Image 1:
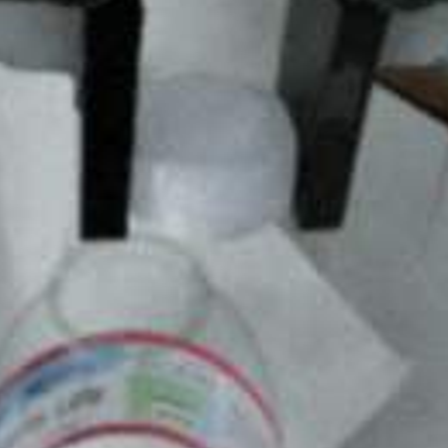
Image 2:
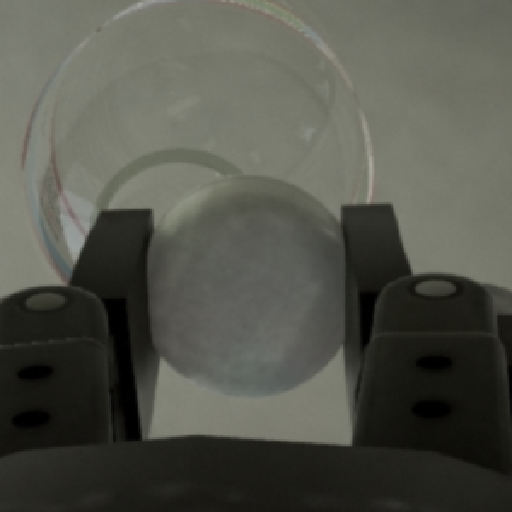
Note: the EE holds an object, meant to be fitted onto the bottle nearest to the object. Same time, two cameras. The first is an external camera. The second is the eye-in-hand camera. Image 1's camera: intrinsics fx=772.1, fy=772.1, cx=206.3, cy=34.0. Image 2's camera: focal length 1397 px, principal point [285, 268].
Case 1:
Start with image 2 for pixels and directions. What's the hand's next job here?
Move the object 10.7 mm to the left. Then push it straight on.

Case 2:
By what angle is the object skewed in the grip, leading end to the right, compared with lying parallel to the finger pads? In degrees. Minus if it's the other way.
1.0
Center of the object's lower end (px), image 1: [202, 179]
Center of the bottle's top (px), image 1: [132, 241]
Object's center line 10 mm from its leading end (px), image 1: [207, 127]
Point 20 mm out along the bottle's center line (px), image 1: [136, 139]
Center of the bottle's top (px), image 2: [176, 257]
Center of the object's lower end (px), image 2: [249, 275]
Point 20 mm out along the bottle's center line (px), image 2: [165, 296]
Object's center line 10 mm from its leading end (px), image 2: [247, 297]
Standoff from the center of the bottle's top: 11.8 mm
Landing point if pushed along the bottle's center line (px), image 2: [250, 254]
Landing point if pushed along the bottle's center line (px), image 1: [197, 236]

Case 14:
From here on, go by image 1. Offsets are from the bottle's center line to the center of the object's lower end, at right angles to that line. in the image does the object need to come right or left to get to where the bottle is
left

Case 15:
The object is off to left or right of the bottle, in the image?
Right

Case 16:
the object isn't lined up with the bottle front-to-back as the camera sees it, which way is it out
back, away from the camera
